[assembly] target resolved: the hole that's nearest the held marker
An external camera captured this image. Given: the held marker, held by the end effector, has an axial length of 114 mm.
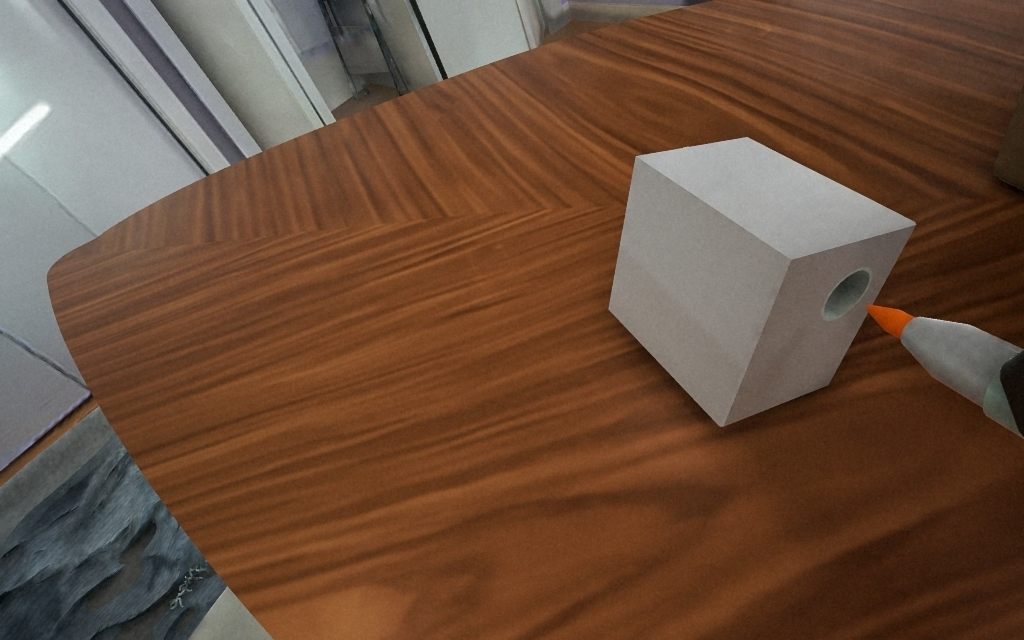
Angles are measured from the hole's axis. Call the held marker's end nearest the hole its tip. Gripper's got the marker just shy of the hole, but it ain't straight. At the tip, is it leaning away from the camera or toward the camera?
Away

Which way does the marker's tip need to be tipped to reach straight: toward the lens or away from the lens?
Toward the lens, by 9°.

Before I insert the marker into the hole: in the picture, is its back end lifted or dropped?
Lifted

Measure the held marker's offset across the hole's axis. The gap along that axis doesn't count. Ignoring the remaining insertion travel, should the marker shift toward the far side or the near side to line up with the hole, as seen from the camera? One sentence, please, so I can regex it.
It should shift toward the far side.

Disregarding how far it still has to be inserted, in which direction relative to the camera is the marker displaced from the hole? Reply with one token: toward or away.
toward
